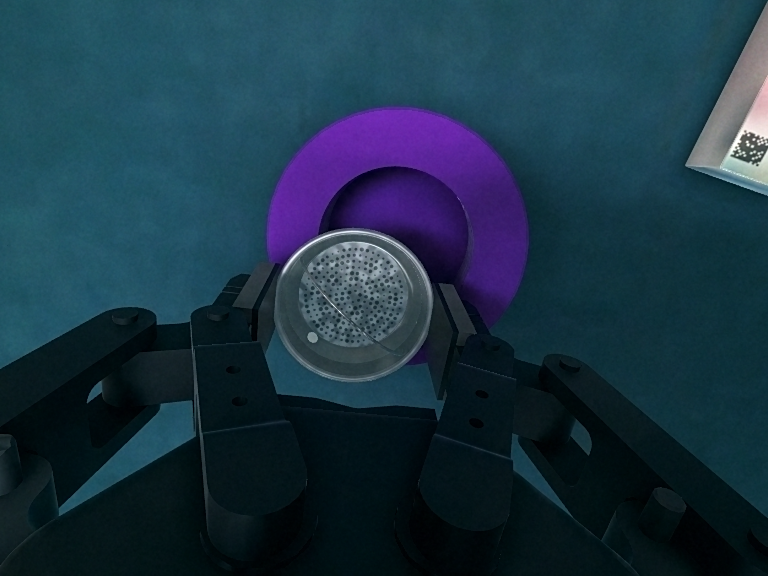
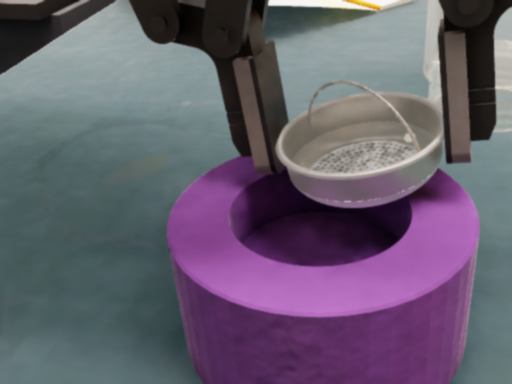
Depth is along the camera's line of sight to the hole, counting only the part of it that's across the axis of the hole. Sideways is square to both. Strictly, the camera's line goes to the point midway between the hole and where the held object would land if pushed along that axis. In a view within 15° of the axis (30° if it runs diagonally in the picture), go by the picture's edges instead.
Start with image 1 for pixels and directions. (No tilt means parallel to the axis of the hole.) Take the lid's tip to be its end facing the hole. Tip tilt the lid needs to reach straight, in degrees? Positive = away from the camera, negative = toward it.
-4.6°
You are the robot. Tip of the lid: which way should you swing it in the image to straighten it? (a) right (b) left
a
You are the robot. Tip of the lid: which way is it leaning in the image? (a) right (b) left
b
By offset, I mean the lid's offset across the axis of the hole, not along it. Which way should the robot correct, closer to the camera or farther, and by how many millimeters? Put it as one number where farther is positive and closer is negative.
-21.0 mm
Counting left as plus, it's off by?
7.0 mm
